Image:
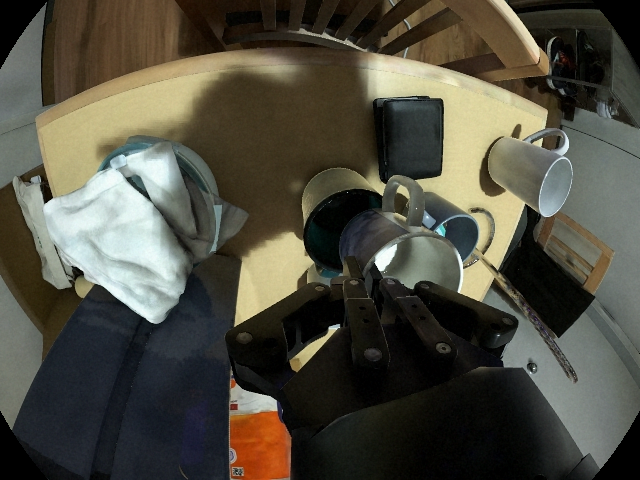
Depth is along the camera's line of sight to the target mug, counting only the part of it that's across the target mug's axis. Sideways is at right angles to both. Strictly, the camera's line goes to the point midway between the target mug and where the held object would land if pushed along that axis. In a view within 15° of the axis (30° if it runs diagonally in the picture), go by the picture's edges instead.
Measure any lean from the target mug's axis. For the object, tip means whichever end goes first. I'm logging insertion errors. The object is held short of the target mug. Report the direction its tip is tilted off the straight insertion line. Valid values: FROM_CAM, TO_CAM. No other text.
FROM_CAM
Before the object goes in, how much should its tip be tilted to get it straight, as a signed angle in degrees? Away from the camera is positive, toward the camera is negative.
-15.3°
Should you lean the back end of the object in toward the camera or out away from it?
away
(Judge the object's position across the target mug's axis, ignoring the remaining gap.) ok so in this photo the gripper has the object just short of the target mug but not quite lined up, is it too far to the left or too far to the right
too far to the right
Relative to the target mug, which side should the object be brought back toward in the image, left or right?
Left
